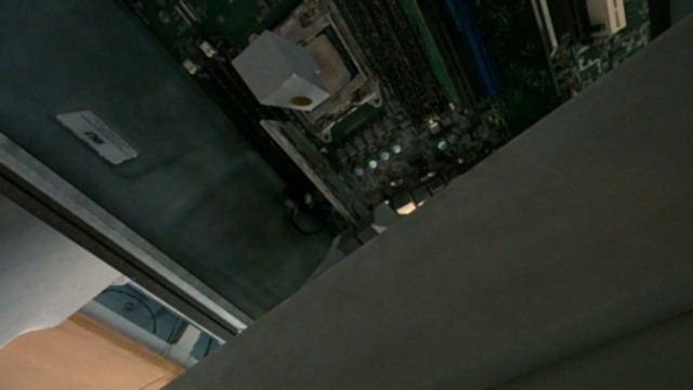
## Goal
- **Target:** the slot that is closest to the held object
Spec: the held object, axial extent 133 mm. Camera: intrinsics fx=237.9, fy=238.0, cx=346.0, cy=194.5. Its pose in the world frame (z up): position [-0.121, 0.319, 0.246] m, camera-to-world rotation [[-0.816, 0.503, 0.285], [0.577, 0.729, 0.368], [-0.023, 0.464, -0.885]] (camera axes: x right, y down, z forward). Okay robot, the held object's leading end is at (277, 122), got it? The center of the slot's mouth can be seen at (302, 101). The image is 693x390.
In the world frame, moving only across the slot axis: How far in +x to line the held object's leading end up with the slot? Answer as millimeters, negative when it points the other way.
-8
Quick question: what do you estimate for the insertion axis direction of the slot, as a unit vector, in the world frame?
[0.00, -0.98, -0.20]
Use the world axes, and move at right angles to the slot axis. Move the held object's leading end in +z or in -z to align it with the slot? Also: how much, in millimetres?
-z, 30 mm
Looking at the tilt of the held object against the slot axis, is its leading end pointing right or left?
Left
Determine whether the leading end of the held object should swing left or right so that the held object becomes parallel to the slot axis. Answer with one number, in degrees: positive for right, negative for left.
+6
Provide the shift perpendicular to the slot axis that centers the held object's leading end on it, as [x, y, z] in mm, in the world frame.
[-8.4, 6.0, -30.0]
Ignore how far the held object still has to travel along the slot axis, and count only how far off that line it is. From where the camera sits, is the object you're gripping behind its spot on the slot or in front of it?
In front
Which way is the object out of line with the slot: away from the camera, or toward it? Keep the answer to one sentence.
It is out of line toward the camera.
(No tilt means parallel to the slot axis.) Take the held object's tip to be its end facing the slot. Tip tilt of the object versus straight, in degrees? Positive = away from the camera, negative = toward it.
+4°
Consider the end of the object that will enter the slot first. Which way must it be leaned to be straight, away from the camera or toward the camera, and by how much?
Toward the camera, 4°
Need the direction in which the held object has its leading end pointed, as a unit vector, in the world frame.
[0.13, -0.97, -0.23]
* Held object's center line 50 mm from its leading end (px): (347, 202)
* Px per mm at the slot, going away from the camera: 0.4
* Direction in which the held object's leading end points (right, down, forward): [-0.66, -0.75, -0.12]
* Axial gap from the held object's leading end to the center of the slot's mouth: 7 mm
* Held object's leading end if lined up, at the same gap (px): (309, 112)
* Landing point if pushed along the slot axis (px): (268, 109)
